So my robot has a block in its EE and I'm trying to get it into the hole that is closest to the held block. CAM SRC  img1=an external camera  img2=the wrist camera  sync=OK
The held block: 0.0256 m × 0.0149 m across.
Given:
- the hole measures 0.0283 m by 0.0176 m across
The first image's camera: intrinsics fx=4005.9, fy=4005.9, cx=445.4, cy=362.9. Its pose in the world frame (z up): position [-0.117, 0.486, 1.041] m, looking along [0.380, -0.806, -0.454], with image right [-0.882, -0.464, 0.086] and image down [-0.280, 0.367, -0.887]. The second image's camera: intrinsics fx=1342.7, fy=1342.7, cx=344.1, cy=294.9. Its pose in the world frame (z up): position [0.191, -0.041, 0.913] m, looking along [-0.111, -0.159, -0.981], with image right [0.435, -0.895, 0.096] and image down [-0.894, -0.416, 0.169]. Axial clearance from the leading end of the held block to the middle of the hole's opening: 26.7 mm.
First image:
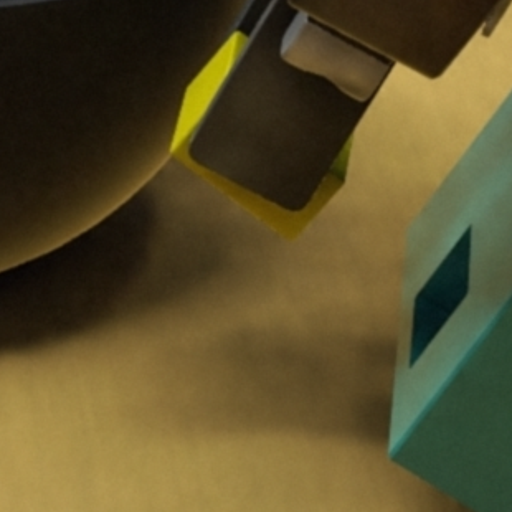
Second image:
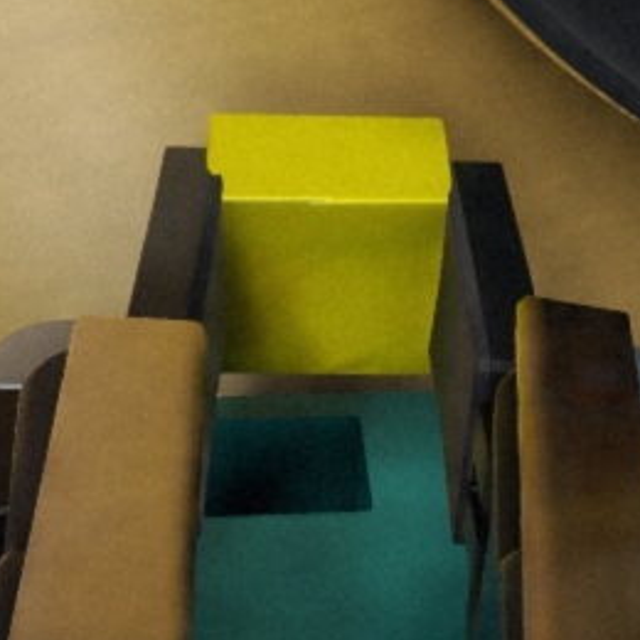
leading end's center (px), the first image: [325, 179]
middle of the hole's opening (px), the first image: [440, 295]
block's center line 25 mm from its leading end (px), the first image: [208, 93]
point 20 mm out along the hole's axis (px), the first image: [343, 234]
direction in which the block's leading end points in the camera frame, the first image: [0.78, 0.57, 0.26]
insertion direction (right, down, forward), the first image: [0.83, 0.51, 0.24]
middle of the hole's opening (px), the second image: [260, 464]
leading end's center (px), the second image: [319, 330]
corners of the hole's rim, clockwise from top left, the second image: [154, 421], [360, 415], [373, 511], [151, 519]
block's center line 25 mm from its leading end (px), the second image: [328, 162]
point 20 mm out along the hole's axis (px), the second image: [261, 352]
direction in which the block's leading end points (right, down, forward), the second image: [-0.05, 0.72, 0.69]
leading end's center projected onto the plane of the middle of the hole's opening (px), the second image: [313, 485]
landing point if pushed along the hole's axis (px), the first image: [454, 261]
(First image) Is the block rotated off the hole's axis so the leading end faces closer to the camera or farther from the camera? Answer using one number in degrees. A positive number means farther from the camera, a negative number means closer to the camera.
2
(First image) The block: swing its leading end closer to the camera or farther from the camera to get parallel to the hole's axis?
closer
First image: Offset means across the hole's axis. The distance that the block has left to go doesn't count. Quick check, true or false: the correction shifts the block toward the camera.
True
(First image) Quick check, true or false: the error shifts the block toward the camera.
False
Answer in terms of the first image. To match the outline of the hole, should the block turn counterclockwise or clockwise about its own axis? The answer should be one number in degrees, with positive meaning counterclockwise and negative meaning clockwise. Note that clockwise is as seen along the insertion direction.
3
